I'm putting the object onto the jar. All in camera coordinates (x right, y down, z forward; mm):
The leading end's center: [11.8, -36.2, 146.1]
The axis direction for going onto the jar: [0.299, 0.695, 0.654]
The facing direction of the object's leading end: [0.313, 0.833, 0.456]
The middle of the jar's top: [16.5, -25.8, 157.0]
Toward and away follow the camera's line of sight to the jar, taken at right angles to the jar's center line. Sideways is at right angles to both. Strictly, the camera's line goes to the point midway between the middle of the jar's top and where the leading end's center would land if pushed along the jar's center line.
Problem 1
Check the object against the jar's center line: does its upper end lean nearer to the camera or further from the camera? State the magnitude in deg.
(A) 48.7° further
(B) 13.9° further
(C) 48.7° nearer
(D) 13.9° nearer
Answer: B
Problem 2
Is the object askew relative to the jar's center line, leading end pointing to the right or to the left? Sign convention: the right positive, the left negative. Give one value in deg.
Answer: 0.3
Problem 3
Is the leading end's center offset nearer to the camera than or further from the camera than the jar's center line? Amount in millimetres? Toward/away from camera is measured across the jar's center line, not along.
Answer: Nearer, 0.9 mm
